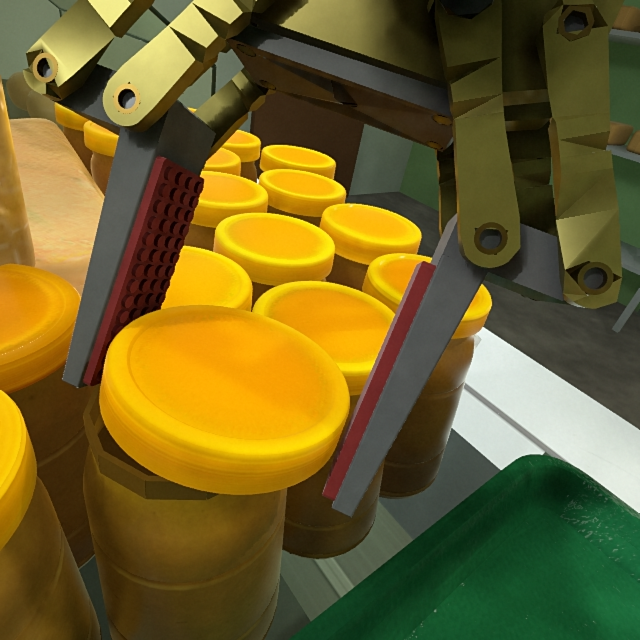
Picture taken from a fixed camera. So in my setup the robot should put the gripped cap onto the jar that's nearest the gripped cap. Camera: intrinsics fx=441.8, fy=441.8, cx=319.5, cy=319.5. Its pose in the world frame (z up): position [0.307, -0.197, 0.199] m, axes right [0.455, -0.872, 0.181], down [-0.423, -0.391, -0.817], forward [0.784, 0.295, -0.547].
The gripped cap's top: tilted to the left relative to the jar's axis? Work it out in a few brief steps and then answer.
Leading end at [229, 396]
10 mm back along its center line: [238, 365]
If it were straight, that would be at [232, 366]
The difference has a component of 6.1 px to the right
At about 4.22 px/mm, that's 6.1 / 4.22 = 1.4 mm
Its top leans asin(1.4 / 10) = 8° that way, so its leading end points to the left
Answer: No
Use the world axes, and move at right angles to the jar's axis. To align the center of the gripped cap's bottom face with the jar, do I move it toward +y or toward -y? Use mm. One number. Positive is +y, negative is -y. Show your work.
Move to the right ≈ -9.6 mm, along [0.60, -0.80, 0.00]
Move further from the camera ≈ 8.0 mm, along [0.80, 0.60, 0.00]
y: -9.6 × -0.8 + 8.0 × 0.6 = 12.5 mm
Answer: 12.5
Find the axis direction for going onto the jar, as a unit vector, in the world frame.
[0.00, 0.00, -1.00]
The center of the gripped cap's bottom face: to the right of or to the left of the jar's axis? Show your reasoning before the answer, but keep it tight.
Leading end at [229, 396], jar at [191, 400]
Gap along the axis ≈ 9.6 mm
Pushed straight on, it lands at [226, 423]
Its miss has a component of 36.8 px to the right
Scale that way ≈ 3.83 px/mm
Offset = 36.8 / 3.83 = 9.6 mm
Answer: Right
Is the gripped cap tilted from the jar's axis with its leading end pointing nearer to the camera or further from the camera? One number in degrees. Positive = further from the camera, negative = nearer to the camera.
-5
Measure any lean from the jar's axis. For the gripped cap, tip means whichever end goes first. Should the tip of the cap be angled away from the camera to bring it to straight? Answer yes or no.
yes
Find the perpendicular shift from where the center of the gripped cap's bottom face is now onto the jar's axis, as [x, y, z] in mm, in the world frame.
[0.7, 12.5, 0.0]
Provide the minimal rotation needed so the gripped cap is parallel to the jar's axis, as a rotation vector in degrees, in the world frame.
[-4, -9, 0]
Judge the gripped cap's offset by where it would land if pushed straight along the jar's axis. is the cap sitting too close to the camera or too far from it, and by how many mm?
too close to the camera, 8.0 mm
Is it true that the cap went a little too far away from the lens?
No
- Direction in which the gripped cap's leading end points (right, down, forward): [-0.31, 0.85, 0.44]
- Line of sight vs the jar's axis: 45°
